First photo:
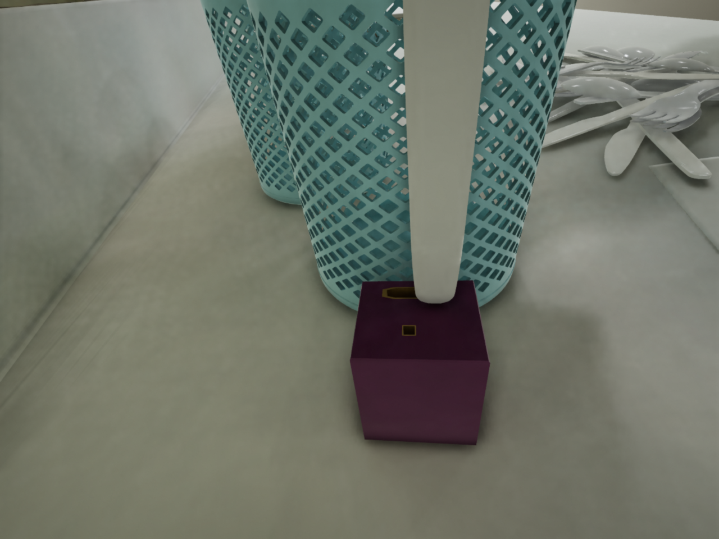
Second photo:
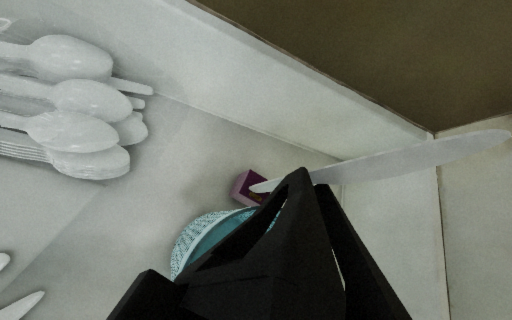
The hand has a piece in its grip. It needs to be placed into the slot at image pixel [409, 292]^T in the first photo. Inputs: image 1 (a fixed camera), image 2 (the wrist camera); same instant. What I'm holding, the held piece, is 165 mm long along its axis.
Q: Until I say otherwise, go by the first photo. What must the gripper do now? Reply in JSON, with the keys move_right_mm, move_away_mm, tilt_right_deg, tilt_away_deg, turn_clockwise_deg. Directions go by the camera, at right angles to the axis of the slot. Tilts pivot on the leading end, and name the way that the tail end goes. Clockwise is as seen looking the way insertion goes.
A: {"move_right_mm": -6.3, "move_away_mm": 3.7, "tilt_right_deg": 0, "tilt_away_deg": -1, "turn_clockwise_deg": 0}
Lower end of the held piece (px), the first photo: [434, 301]
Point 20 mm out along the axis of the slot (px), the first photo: [407, 226]
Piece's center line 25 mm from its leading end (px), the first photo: [436, 210]
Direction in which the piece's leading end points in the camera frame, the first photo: [0.10, 0.79, 0.60]
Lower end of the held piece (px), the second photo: [252, 190]
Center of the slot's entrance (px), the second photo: [255, 196]
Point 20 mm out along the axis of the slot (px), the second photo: [264, 195]
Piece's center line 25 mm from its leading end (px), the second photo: [263, 187]
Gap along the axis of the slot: 1 mm
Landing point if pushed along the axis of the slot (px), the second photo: [251, 190]
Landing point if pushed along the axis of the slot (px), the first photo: [434, 302]
